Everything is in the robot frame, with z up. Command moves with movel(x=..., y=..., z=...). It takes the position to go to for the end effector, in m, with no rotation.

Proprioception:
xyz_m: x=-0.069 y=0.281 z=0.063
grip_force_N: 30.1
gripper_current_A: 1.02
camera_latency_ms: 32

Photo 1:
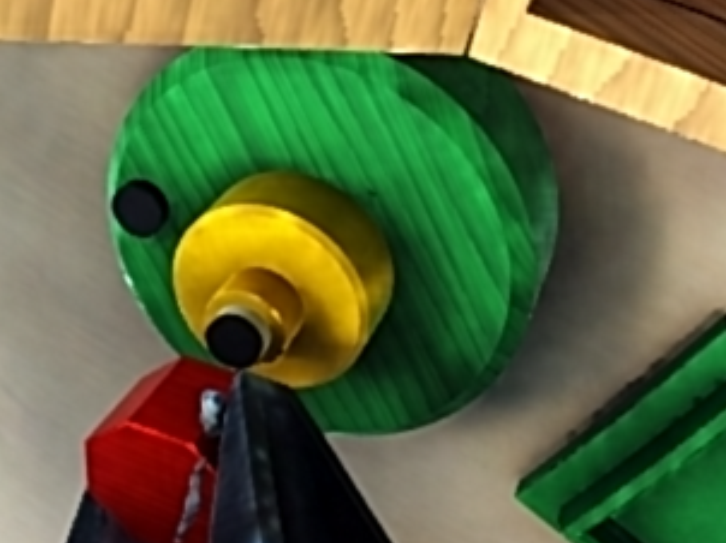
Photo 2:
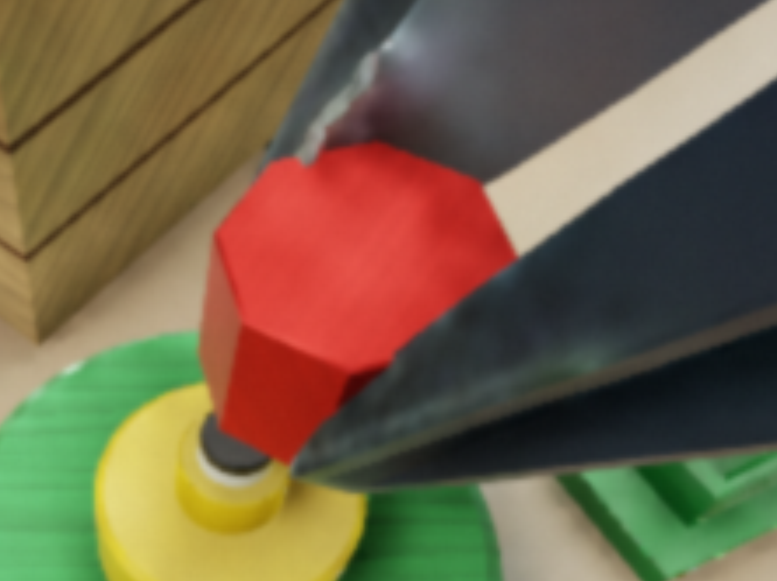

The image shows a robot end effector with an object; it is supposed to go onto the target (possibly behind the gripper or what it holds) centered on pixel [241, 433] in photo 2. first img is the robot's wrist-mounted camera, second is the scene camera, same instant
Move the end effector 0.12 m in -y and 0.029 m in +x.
movel(x=-0.040, y=0.161, z=0.063)

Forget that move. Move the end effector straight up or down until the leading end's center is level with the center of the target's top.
movel(x=-0.069, y=0.281, z=0.053)
